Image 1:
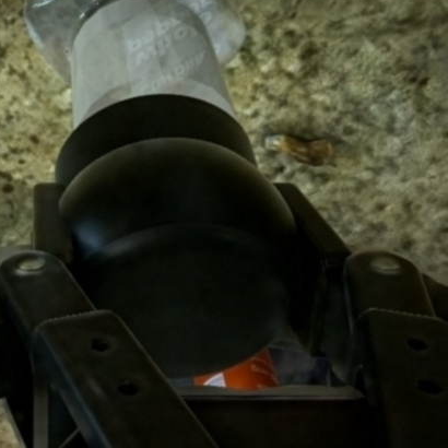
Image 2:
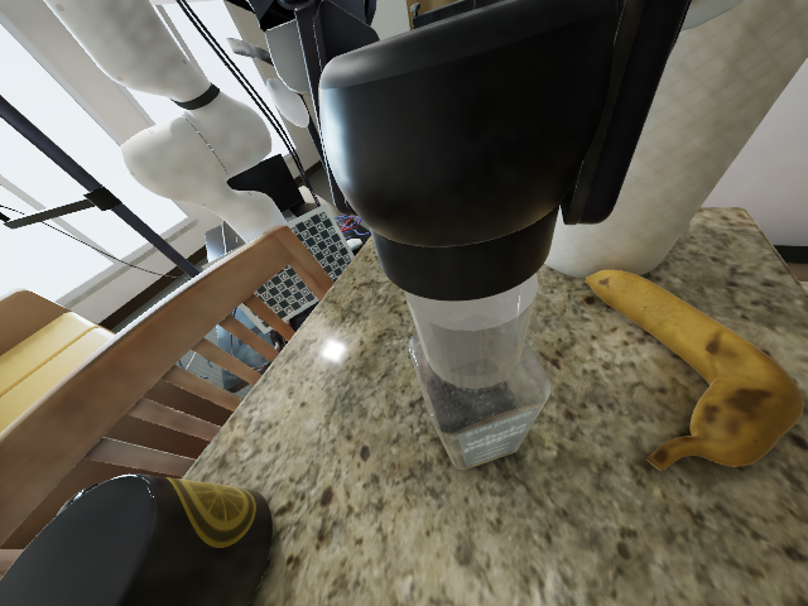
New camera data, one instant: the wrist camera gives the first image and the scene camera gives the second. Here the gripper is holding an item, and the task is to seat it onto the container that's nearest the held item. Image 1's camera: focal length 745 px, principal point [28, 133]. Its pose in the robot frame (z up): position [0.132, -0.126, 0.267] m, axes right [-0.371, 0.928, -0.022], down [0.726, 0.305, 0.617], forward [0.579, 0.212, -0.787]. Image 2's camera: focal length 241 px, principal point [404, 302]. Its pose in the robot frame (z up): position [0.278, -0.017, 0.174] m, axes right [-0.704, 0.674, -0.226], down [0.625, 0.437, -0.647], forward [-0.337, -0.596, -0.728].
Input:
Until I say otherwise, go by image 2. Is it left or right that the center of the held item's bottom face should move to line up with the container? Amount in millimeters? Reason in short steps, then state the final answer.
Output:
Leading end at [457, 241], container at [466, 278]
Gap along the axis ≈ 13.5 mm
Pushed straight on, it lands at [460, 274]
Its miss has a component of 5.8 px left
Scale that way ≈ 3.1 px/mm
Offset = 5.8 / 3.1 = 1.9 mm
=> 1.9 mm right

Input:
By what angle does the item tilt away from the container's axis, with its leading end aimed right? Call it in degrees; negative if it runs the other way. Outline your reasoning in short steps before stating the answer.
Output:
Leading end at [457, 241]
30 mm back along its center line: [451, 117]
If it were straight, that would be at [448, 118]
The difference has a component of 2.6 px right
At about 5.12 px/mm, that's 2.6 / 5.12 = 0.5 mm
Its rear end leans asin(0.5 / 30) = 1° that way, so its leading end points left
=> -1

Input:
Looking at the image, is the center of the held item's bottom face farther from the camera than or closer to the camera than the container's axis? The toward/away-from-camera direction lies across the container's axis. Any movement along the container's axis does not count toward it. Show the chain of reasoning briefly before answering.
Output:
Image 2: leading end at [457, 241], container at [466, 278]
Image 1: leading end at [153, 174], container at [156, 143]
Let g be the gap along the axis, d the offset away from image 2's camera, and s the offset to the right in image 2
s ≈ -1.9 mm
In image 2 it looks 11.0 mm out along the axis: 0.72 g + 0.69 d + 0.01 s = 11.0
In image 1 it looks 7.2 mm out along the axis: 0.64 g - 0.77 d - 0.05 s = 7.2
Solving: g = 13.4 mm, d = 1.9 mm
=> farther
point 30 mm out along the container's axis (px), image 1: [171, 227]
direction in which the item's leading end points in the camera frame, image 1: [0.01, -0.61, 0.79]
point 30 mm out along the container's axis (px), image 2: [461, 187]
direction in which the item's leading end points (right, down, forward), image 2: [0.21, 0.65, 0.73]
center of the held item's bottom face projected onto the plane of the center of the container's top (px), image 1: [147, 139]

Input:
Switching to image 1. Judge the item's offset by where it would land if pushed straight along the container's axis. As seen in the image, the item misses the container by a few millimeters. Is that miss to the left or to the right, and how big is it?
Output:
To the left, 2.0 mm

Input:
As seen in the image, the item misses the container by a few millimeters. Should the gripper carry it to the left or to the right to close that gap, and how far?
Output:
To the right, 2.0 mm
